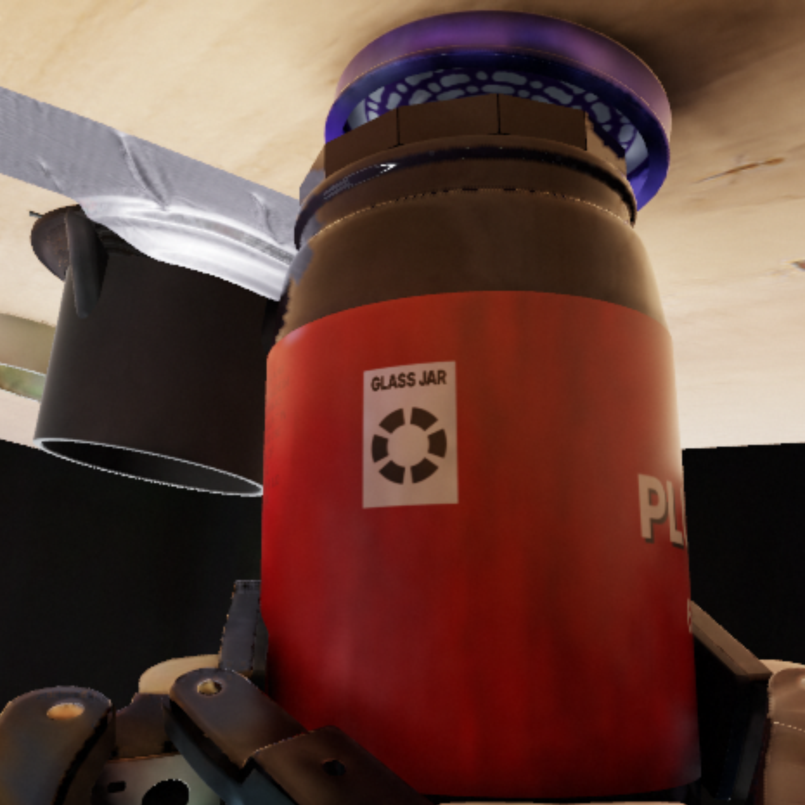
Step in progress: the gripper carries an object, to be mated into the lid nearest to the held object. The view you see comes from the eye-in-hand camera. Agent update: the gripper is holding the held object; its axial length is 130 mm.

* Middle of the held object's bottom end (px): [458, 187]
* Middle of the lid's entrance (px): [488, 164]
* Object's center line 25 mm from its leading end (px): [460, 313]
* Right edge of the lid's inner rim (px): [643, 183]
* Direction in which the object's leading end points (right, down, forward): [0.01, -0.99, 0.16]
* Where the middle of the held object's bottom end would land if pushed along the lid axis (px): [466, 141]
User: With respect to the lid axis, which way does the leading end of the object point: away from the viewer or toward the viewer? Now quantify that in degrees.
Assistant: 1° away
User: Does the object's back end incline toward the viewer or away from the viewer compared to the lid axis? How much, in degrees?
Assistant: 1° toward
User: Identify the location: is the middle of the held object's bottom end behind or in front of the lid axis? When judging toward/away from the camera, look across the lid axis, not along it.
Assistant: In front
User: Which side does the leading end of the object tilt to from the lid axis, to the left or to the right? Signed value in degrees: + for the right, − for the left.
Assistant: -10
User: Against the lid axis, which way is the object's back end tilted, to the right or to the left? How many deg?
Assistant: 10° right
